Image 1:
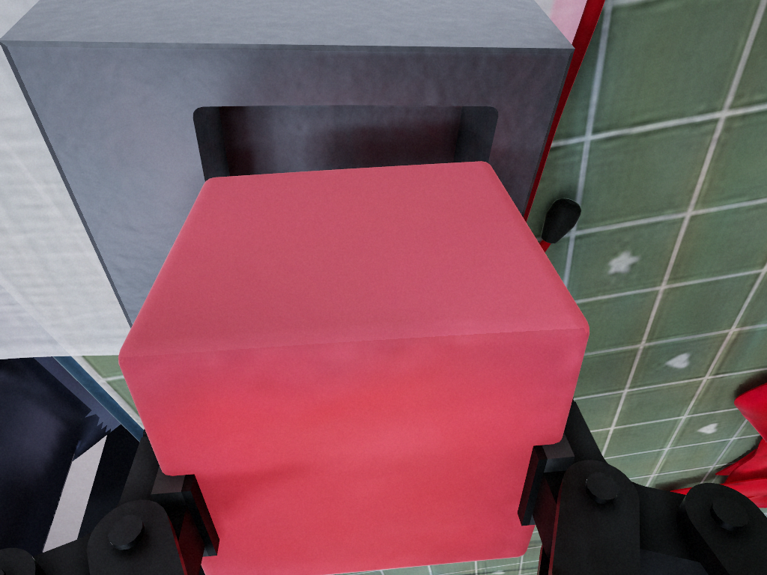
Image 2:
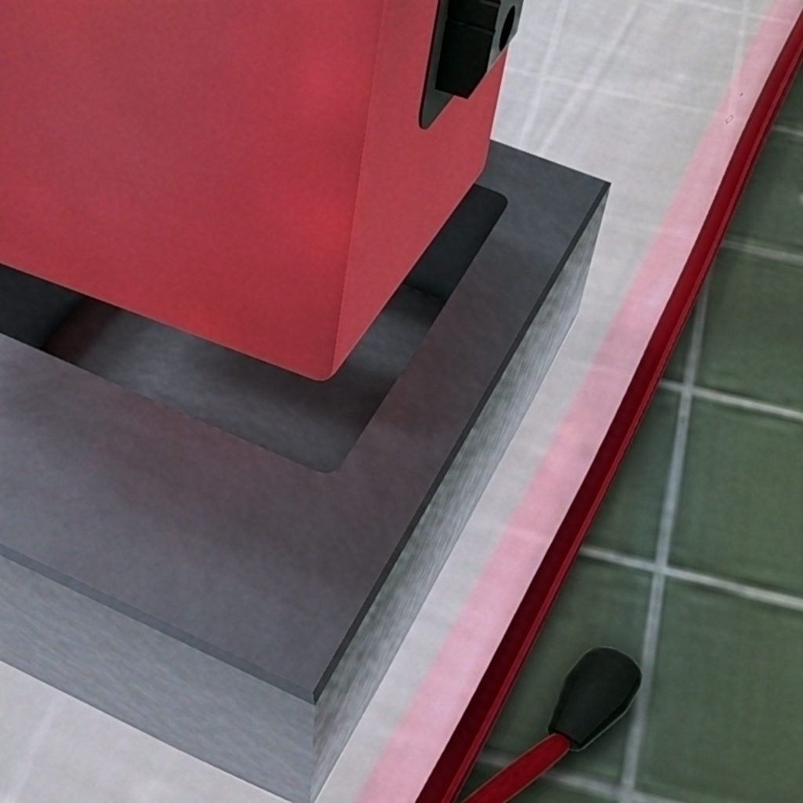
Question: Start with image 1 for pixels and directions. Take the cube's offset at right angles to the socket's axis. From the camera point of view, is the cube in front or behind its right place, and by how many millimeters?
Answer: Behind, 6.7 mm
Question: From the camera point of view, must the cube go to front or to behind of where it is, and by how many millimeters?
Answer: To front, 6.7 mm
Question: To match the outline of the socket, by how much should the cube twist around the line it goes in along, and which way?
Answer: Clockwise, 3°.
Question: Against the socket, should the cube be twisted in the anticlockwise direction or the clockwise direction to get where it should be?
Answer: clockwise
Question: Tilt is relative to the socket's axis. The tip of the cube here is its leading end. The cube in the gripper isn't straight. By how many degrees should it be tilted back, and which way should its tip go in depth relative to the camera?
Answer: 10°, tip toward the camera
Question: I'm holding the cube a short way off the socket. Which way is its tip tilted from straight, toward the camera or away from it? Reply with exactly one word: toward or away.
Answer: away
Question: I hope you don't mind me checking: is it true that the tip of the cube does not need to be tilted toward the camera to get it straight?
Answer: No
